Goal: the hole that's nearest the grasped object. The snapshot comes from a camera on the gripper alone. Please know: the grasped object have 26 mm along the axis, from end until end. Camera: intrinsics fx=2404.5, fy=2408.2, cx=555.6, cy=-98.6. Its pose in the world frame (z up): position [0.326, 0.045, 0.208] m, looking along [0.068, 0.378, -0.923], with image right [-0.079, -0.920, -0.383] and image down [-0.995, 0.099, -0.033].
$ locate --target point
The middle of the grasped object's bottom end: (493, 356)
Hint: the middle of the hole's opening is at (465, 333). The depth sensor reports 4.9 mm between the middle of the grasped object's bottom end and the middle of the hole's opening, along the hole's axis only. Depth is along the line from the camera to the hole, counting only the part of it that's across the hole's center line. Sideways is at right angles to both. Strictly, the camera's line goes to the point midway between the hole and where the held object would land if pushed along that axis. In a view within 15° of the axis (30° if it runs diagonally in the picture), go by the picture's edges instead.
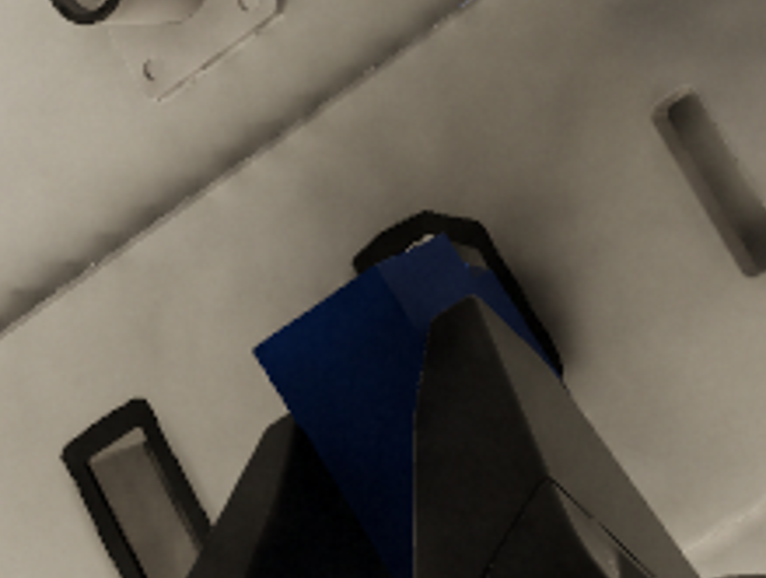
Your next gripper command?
Tilt the grasped object's tail end 5 degrees up in the image and 4 degrees away from the camera, pivoting on its leading end. Shift the grasped object 2.7 mm up in the image and 4.3 mm away from the camera. Then push it straight in.

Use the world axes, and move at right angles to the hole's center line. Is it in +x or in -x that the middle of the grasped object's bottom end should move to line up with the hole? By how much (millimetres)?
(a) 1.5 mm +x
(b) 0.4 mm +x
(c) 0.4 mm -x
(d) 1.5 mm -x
a

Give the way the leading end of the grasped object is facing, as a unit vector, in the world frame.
[0.06, 0.09, -0.99]

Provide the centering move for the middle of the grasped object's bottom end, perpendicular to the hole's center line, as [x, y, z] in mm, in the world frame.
[1.5, 4.8, 0.0]

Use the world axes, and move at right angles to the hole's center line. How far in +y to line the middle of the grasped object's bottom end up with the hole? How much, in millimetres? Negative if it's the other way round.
4.8

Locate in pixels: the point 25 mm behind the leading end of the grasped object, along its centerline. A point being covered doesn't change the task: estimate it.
(389, 423)

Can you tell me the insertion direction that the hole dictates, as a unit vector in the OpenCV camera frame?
[0.38, 0.03, 0.92]

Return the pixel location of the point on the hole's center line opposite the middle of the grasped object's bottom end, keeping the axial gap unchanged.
(441, 340)

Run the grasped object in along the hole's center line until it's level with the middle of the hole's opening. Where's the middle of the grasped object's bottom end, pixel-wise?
(516, 348)

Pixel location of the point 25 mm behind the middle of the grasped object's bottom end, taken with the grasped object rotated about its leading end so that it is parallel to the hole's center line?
(359, 403)
